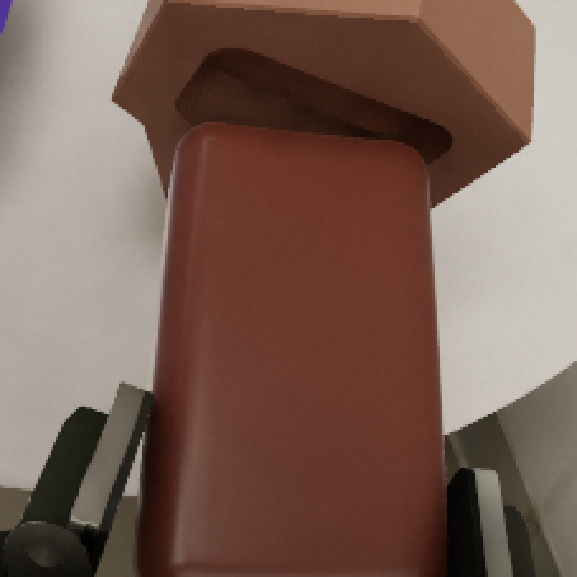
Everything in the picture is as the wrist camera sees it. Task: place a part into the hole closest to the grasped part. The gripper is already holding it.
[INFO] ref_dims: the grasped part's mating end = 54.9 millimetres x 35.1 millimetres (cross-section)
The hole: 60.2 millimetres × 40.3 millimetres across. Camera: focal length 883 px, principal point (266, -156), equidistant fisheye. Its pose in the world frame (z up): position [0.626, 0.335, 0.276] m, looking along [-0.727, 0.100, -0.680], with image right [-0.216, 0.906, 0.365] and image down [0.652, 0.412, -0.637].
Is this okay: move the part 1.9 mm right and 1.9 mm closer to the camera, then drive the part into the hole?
No. Tilt the part's rear end 10° left, pivoting on its leading end. Twist it 12° clockwise, as seen from its rear end. Then make that move, and push it straight in.
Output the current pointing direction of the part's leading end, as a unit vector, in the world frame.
[-0.98, -0.16, -0.07]
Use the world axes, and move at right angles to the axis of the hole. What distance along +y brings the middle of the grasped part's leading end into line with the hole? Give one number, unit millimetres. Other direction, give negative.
+1.2
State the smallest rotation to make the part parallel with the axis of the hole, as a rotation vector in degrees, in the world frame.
[0, 4, -9]
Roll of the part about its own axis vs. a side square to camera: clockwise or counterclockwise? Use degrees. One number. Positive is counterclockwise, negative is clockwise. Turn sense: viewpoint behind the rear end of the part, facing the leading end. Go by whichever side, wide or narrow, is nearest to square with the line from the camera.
-11
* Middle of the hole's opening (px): (311, 127)
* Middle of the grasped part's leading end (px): (295, 157)
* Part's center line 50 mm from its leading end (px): (290, 368)
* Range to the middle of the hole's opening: 20.6 cm
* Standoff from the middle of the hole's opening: 7.6 mm
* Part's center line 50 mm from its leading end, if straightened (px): (245, 363)
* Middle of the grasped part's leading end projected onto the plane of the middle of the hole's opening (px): (302, 129)
